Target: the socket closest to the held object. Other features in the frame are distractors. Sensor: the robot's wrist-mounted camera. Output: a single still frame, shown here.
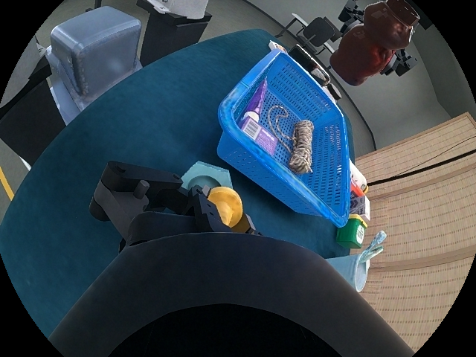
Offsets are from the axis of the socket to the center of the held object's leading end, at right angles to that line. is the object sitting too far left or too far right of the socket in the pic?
too far right
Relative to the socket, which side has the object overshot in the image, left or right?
Right
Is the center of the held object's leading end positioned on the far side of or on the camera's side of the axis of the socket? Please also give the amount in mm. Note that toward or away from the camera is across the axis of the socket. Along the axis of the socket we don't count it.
Far side, 0.3 mm
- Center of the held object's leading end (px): (222, 204)
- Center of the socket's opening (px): (204, 194)
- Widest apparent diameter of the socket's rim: 40 px
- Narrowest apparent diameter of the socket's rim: 37 px
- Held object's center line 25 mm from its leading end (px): (220, 215)
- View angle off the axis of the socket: 21°
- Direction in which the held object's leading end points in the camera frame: [-0.03, -0.21, 0.98]
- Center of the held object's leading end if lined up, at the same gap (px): (202, 197)
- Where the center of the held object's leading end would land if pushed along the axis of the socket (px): (222, 201)
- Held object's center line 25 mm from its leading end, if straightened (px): (220, 215)
